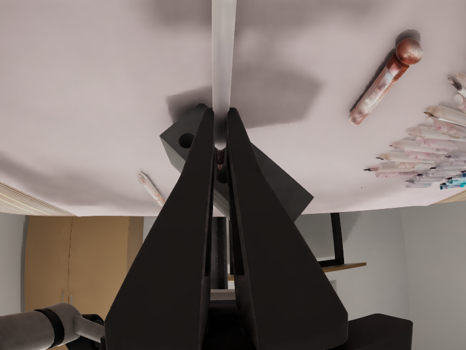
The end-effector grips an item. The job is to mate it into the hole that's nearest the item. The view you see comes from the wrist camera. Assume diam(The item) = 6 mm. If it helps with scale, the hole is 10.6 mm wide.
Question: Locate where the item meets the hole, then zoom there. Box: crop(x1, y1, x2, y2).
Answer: crop(180, 120, 280, 220)
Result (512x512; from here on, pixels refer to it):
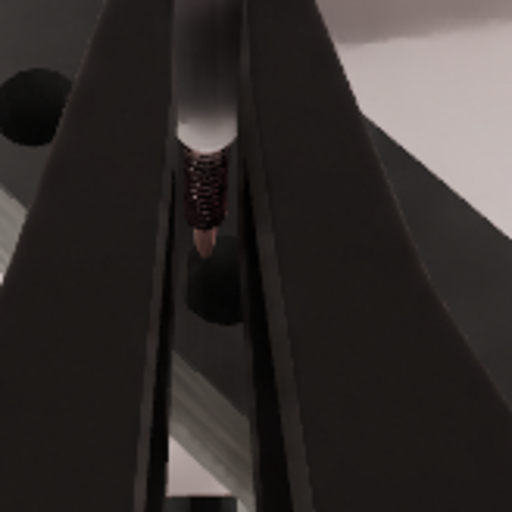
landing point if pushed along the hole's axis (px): (203, 297)
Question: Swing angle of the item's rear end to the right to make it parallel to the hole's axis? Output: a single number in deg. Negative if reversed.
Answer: 0.8
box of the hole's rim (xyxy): [179, 236, 274, 324]
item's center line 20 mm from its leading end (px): (206, 142)
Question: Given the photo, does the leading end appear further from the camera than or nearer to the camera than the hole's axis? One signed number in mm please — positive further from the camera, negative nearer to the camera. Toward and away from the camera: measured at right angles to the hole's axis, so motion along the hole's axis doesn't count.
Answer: -2.2
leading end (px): (205, 255)
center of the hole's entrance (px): (226, 280)
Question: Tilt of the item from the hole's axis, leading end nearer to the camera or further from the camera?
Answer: nearer
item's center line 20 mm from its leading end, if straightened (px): (208, 166)
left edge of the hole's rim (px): (178, 277)
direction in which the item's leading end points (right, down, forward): [-0.05, 0.46, 0.88]
